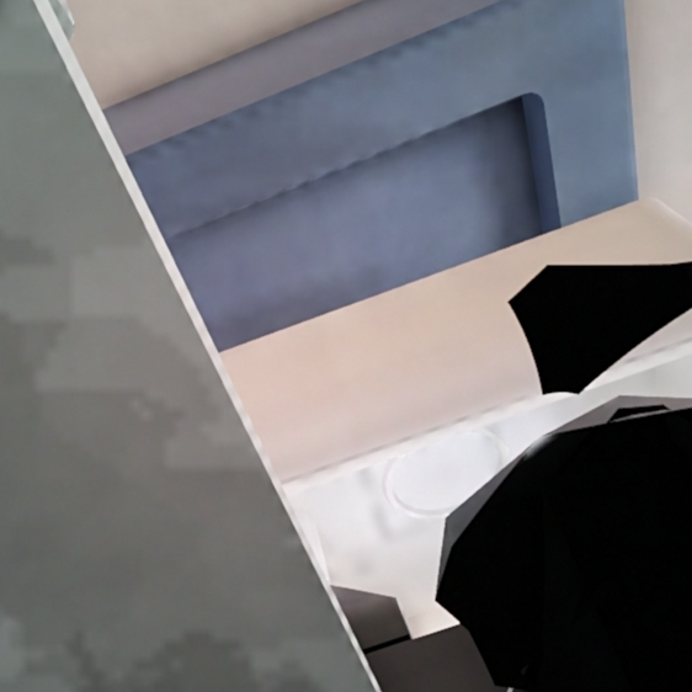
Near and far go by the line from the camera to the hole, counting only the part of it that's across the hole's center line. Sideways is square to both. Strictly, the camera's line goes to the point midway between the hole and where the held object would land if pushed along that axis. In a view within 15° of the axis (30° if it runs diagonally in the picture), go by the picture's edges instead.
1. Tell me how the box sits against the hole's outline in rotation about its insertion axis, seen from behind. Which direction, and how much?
Clockwise, 2 degrees
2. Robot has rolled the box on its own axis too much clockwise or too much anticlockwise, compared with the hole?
clockwise
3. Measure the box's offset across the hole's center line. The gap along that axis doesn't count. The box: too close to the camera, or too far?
Too far
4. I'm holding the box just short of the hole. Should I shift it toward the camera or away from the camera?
I should shift it toward the camera.
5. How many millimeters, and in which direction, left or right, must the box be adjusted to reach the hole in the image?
5.4 mm, left
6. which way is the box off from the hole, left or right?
right
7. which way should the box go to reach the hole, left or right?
left
